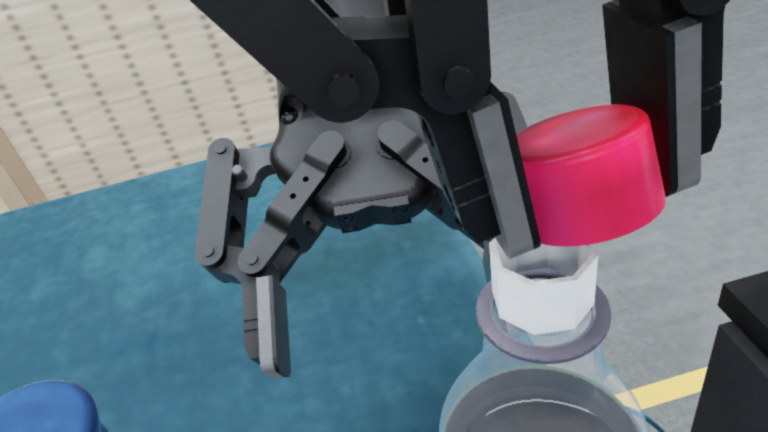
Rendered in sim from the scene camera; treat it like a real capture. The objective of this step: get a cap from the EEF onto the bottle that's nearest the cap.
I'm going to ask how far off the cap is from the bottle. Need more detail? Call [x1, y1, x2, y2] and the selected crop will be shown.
[350, 0, 750, 400]
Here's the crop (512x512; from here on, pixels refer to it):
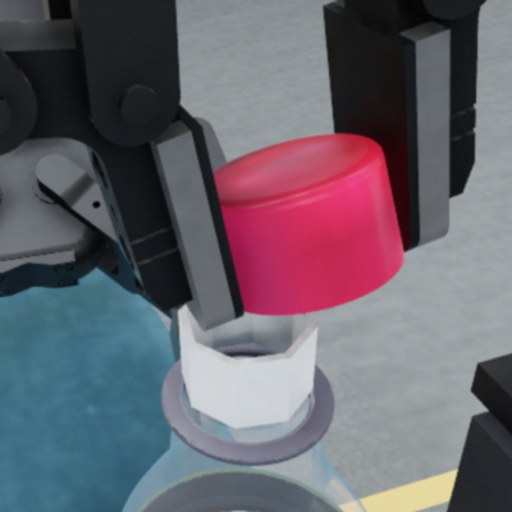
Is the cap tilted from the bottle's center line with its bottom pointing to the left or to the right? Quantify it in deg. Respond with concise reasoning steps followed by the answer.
Bottom at [308, 270]
10 mm back along its center line: [294, 216]
If it were straight, that would be at [311, 221]
The difference has a component of 16.6 px to the left
At about 6.47 px/mm, that's 16.6 / 6.47 = 2.6 mm
Its rear end leans asin(2.6 / 10) = 15° that way, so its bottom points to the right
So: Right, 15°
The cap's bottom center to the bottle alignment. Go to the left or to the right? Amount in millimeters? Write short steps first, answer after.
Bottom at [308, 270], bottle at [246, 318]
Gap along the axis ≈ 11.2 mm
Pushed straight on, it lands at [305, 320]
Its miss has a component of 59.0 px to the right
Scale that way ≈ 5.83 px/mm
Offset = 59.0 / 5.83 = 10.1 mm
So: Left, 10.1 mm
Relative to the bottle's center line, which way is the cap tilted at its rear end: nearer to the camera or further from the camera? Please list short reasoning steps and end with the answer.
If it were straight, the cap would be seen about 52° from end-on
It's seen about 65° from end-on
Its rear end leans 65 - 52 = 13° further from the camera, so its bottom points nearer to the camera
So: Further
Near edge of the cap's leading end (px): [304, 313]
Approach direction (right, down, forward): [0.15, 0.78, 0.60]
